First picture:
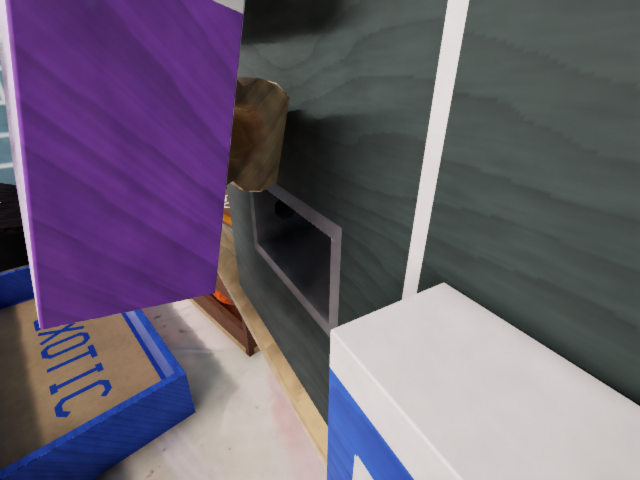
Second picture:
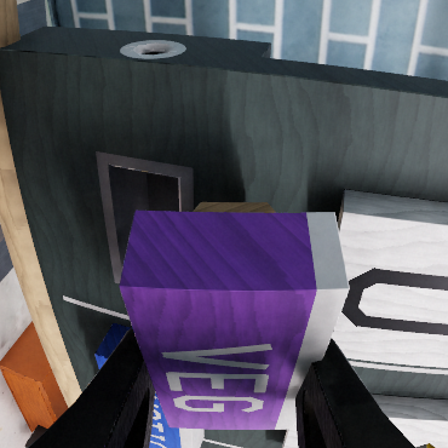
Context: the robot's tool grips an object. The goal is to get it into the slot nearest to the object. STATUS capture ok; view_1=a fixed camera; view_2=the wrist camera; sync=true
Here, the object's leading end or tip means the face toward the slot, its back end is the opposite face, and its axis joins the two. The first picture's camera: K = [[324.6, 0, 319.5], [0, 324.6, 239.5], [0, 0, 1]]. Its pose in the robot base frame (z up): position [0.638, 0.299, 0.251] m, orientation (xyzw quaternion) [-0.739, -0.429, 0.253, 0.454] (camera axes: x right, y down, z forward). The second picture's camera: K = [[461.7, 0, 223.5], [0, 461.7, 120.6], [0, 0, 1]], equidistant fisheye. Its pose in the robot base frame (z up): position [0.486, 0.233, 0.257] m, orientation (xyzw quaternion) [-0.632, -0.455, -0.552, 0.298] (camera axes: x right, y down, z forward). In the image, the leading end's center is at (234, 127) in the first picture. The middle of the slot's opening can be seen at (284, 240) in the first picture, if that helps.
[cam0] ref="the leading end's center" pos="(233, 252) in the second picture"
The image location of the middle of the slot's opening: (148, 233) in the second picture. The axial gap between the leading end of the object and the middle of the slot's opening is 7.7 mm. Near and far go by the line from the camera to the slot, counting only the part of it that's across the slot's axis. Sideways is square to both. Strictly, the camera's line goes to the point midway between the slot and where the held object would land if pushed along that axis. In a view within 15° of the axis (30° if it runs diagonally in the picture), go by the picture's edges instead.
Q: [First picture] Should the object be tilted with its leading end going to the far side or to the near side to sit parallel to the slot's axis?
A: Near side
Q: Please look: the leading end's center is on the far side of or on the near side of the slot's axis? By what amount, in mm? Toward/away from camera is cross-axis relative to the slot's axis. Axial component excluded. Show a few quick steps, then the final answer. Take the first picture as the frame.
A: The first picture: leading end at (234, 127), slot at (284, 240)
The second picture: leading end at (233, 252), slot at (148, 233)
Let g be the gap along the axis, d the offset away from the first picture's camera, and s the offset downward in the first picture
s ≈ -27.8 mm
In the first picture it looks 4.5 mm out along the axis: 0.94 g + 0.35 d + 0.06 s = 4.5
In the second picture it looks 20.7 mm across the axis (right is positive): -0.74 d - 0.67 s = 20.7
Solving: g = 7.6 mm, d = -2.8 mm
Answer: Near side, 2.8 mm
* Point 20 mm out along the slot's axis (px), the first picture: (203, 261)
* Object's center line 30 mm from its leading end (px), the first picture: (59, 98)
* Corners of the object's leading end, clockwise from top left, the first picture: (200, 82), (293, 94), (278, 186), (196, 148)
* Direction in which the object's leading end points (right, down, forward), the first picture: [0.73, -0.09, 0.68]
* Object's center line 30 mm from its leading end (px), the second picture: (232, 359)
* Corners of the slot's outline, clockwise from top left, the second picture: (109, 166), (179, 178), (183, 291), (124, 276)
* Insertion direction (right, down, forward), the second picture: [0.26, -0.41, 0.88]
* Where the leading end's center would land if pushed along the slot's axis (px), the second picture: (240, 233)
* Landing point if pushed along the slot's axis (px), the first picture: (267, 124)
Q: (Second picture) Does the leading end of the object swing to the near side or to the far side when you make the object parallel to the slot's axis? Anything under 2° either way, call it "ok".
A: Far side
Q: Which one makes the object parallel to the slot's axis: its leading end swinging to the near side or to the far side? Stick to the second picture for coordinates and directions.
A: Far side
